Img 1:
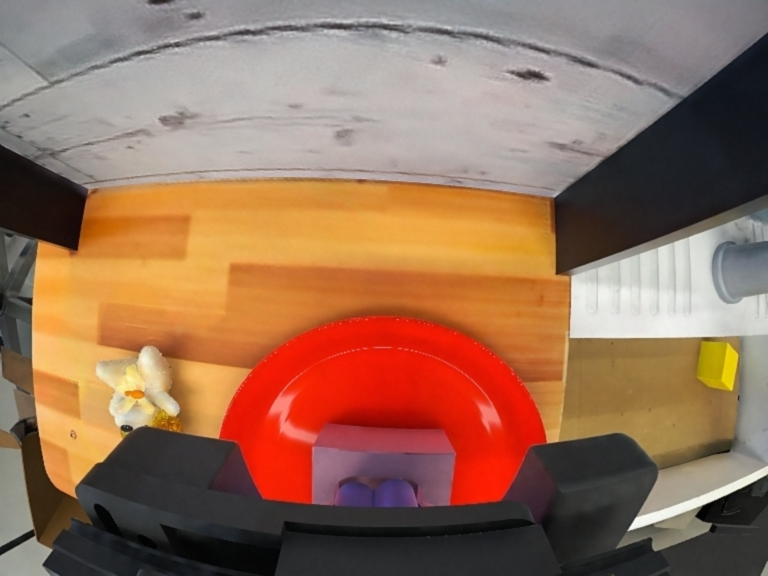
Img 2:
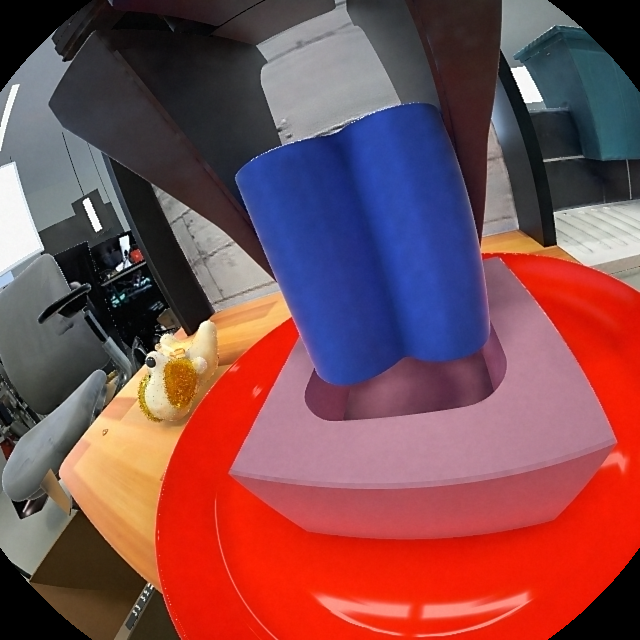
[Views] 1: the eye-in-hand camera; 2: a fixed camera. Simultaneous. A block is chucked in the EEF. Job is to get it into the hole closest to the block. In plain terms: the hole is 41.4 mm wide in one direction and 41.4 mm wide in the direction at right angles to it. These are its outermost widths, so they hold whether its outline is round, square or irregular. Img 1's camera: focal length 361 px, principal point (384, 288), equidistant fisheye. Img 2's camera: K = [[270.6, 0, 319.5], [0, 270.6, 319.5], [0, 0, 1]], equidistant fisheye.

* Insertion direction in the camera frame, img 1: [0.00, 0.07, 1.00]
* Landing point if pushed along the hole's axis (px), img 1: (377, 510)
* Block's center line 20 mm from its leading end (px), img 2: (372, 239)
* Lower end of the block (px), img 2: (397, 326)
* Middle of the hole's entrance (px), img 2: (401, 341)

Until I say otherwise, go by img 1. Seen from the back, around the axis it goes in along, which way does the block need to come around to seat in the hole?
Clockwise

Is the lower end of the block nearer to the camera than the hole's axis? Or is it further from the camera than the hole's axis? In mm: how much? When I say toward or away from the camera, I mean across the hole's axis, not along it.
2 mm nearer

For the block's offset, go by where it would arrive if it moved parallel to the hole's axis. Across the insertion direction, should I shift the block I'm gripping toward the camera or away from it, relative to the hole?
I should shift it away from the camera.

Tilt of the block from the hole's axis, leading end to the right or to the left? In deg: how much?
0.9° left
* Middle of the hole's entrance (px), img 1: (377, 514)

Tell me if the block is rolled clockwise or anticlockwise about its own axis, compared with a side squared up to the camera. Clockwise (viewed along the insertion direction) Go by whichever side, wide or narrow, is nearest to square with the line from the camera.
Anticlockwise

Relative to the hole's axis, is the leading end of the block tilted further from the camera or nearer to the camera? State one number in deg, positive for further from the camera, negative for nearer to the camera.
5.8

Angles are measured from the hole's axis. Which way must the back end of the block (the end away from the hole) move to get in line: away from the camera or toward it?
Away from the camera
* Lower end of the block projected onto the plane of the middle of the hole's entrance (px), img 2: (400, 335)
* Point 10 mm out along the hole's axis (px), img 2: (389, 303)
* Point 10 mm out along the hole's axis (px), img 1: (376, 525)
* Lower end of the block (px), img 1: (377, 513)
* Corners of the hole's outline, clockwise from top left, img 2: (336, 312), (471, 281), (520, 395), (291, 422)
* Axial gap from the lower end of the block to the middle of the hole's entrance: 3 mm

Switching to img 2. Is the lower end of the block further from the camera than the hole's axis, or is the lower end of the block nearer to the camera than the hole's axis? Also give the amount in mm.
2 mm further
